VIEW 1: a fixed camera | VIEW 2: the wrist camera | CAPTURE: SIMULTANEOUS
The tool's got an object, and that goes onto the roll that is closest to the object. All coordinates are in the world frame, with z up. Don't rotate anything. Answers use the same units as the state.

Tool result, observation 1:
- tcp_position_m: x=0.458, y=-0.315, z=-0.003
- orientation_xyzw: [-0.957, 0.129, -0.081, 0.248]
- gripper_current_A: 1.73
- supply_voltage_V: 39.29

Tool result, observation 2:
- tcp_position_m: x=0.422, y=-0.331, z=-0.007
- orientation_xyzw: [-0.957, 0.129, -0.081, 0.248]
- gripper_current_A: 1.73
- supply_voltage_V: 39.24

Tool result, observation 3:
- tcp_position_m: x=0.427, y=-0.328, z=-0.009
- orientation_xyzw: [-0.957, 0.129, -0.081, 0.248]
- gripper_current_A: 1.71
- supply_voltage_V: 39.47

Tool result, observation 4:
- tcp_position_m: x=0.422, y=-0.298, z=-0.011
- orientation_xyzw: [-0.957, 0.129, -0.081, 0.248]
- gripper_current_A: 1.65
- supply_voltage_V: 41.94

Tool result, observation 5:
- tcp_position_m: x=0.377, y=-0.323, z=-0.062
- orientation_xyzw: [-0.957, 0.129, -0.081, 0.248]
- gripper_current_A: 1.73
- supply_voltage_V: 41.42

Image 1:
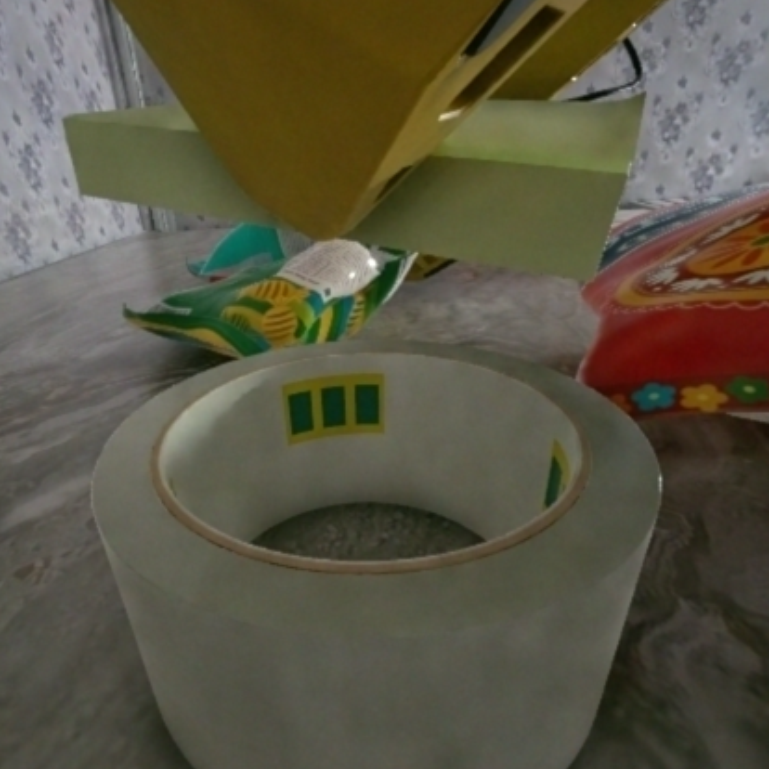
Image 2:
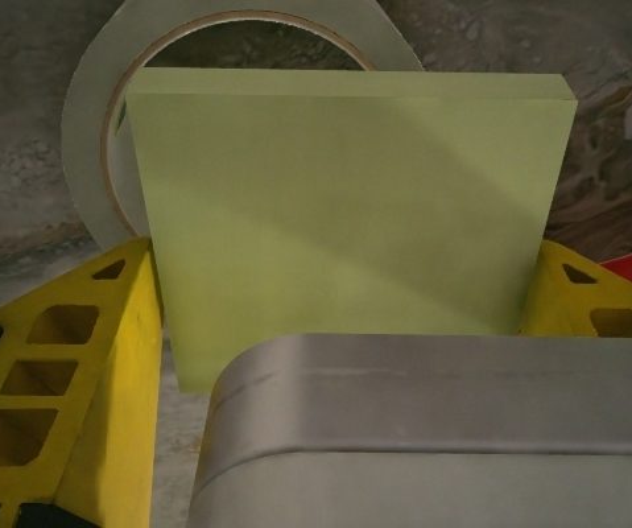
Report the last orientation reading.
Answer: [-0.957, 0.129, -0.081, 0.248]
